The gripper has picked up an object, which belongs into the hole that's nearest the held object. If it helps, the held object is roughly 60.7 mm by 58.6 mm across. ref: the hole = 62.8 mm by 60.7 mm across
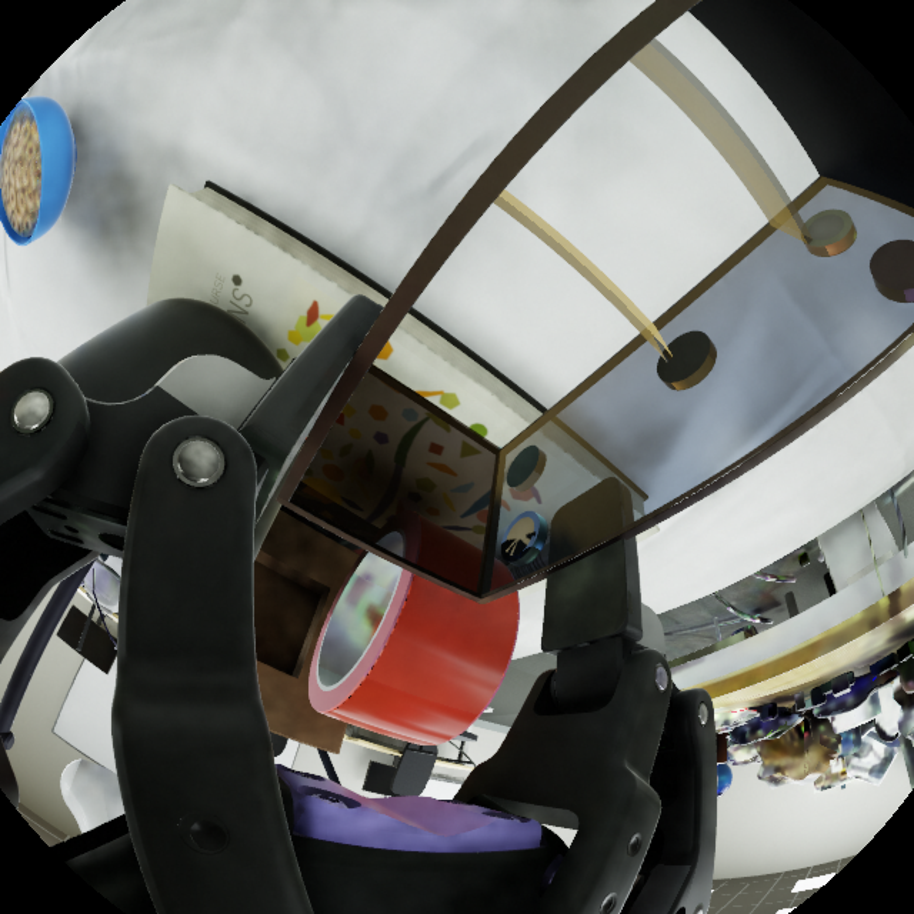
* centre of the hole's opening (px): [266, 607]
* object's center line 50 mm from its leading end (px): [532, 360]
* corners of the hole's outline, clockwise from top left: [240, 538], [331, 588], [298, 678], [194, 627]
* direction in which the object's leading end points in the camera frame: [-0.57, 0.51, 0.64]
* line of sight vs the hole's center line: 15.9°
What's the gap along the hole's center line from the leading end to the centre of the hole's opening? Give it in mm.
Unclear from this far: roughly 140 to 164 mm. A closer look would help.
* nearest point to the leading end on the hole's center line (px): [370, 492]
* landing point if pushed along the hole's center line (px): [290, 595]
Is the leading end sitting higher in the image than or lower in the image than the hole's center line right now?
higher
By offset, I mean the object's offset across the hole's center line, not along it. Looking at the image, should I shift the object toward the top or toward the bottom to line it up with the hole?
Shift it toward the bottom of the image.
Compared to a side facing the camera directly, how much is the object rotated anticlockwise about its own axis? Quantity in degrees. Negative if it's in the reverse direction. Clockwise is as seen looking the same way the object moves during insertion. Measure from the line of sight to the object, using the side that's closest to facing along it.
21.0
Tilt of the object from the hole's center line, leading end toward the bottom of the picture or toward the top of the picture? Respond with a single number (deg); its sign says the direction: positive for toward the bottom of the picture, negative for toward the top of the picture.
-1.2
